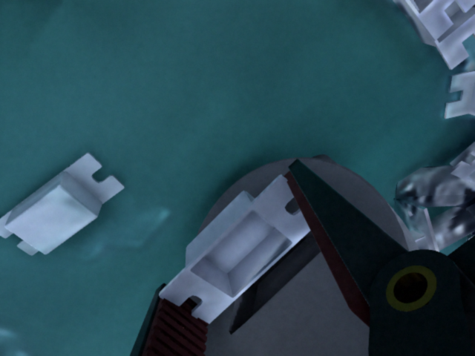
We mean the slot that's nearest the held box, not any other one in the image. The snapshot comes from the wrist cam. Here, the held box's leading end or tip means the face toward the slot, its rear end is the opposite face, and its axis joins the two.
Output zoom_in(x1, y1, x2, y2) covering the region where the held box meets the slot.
zoom_in(150, 146, 360, 356)
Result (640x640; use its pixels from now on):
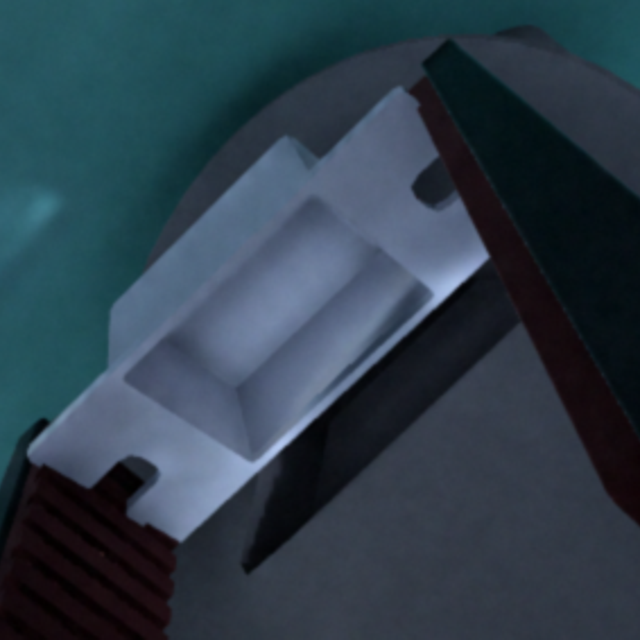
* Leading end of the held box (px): (337, 353)
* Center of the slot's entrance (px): (379, 376)
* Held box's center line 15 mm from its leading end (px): (255, 289)
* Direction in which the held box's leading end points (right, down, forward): [0.70, 0.62, 0.36]
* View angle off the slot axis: 32.1°
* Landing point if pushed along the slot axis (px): (372, 365)
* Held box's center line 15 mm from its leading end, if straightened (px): (268, 328)
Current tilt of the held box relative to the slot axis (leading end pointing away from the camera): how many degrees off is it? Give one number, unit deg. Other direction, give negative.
-20.8
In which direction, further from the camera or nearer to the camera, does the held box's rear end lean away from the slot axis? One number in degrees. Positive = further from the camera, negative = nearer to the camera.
20.8
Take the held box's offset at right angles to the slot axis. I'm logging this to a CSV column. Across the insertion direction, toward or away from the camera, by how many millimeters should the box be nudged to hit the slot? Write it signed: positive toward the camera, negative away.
2
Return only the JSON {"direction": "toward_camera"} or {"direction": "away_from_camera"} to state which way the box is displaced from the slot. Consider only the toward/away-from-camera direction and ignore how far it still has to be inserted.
{"direction": "away_from_camera"}
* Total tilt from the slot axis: 25.4°
